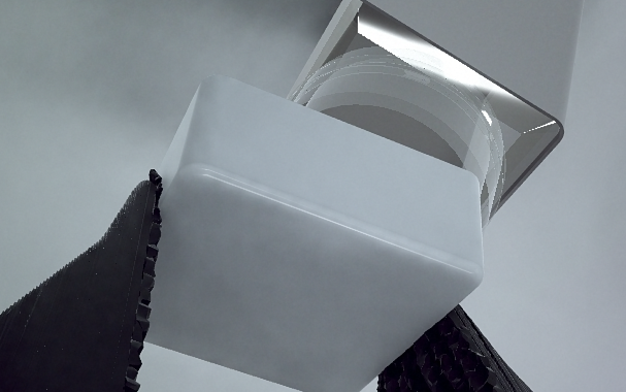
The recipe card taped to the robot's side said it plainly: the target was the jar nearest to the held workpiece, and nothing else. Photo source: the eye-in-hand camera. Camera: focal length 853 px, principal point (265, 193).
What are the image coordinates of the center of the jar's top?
(369, 196)

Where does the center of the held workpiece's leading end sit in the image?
(290, 211)

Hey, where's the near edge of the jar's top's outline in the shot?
(419, 106)

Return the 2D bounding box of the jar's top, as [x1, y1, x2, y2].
[259, 92, 489, 288]

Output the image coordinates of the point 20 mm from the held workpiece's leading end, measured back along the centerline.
(280, 287)

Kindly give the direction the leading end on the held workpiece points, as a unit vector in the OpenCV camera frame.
[0.12, -0.75, 0.66]

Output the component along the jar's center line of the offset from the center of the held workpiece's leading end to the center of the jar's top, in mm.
12.5 mm

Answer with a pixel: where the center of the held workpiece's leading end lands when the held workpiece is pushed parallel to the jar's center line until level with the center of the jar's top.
(308, 181)

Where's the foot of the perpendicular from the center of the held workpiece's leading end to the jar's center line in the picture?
(354, 229)

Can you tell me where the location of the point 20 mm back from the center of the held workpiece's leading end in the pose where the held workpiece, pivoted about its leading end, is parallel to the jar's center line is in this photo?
(258, 268)

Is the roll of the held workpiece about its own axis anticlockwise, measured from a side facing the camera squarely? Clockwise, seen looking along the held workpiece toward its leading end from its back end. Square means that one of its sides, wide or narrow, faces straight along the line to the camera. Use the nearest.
no

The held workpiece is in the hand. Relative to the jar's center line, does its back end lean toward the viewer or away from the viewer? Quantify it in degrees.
away, 9°

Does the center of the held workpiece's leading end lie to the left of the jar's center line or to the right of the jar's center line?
left

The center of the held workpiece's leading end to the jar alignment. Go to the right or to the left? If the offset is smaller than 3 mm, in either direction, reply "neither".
right

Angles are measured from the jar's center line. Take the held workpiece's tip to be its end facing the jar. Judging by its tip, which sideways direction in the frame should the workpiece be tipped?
Right

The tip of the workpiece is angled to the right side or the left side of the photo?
It is angled to the left side.

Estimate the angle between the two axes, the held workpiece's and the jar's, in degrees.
18°
